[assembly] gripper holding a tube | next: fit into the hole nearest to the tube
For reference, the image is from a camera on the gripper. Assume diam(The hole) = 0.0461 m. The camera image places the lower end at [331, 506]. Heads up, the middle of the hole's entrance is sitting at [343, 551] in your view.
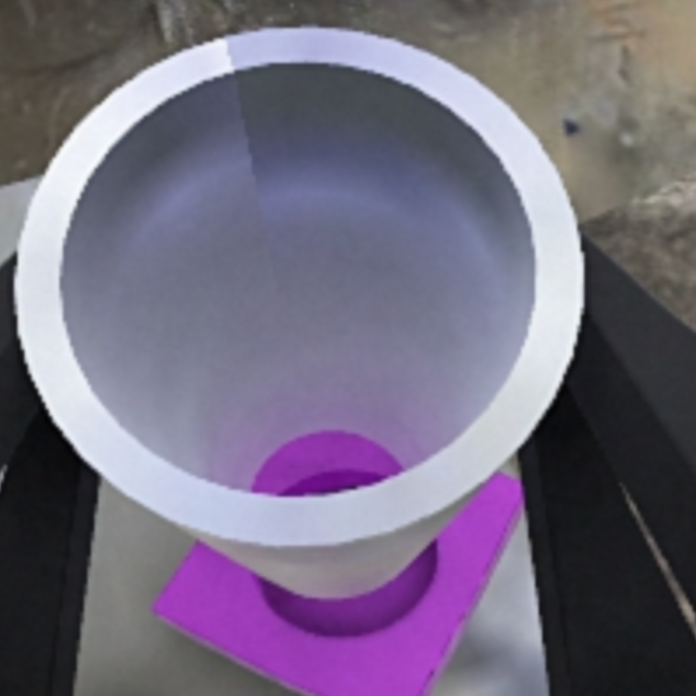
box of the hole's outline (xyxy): [249, 470, 438, 637]
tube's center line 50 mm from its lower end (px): [326, 476]
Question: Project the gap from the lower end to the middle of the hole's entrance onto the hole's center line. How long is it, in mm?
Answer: Unclear from this far: about 15 to 42 mm. A closer look would settle it.
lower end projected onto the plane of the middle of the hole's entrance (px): [339, 532]
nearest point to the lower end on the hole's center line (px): [334, 527]
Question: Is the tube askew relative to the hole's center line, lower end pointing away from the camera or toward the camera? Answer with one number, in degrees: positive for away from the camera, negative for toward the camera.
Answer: 13
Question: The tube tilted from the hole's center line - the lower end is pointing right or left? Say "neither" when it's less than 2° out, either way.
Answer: neither
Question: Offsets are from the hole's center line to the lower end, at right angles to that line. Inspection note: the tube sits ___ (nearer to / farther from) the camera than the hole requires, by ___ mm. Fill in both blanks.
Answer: Farther from, 5.5 mm
